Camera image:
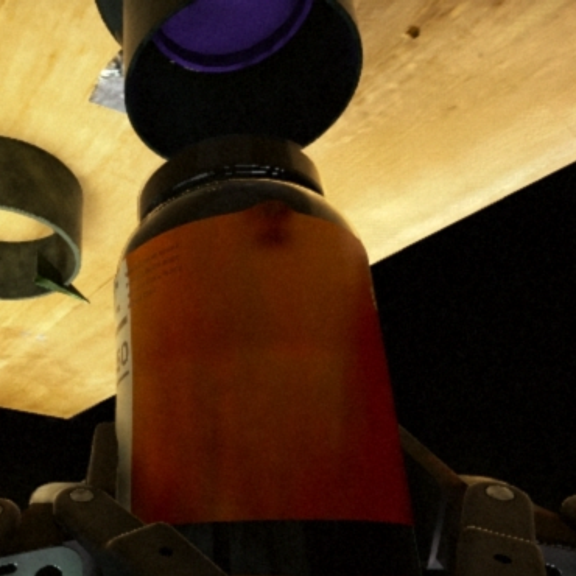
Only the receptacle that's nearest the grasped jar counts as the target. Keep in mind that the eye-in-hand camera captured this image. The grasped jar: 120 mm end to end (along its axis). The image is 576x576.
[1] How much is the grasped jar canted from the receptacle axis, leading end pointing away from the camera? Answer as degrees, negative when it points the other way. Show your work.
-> If it were straight, the grasped jar would be seen about 53° from end-on
It's seen about 54° from end-on
Its tail end leans 54 - 53 = 1° further from the camera, so its leading end points nearer to the camera
Final answer: -1

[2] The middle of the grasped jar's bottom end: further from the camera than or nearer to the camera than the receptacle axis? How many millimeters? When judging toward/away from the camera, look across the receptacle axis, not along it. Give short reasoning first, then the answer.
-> Leading end at (227, 200), receptacle at (239, 94)
Gap along the axis ≈ 48.0 mm
Pushed straight in, it lands at (218, 83)
Its miss has a component of 14.5 px nearer to the camera
Scale that way ≈ 2.35 px/mm
Offset = 14.5 / 2.35 = 6.2 mm
Final answer: 6.2 mm nearer

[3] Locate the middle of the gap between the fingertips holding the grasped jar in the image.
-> (238, 441)

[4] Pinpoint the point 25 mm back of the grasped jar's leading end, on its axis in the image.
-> (233, 271)
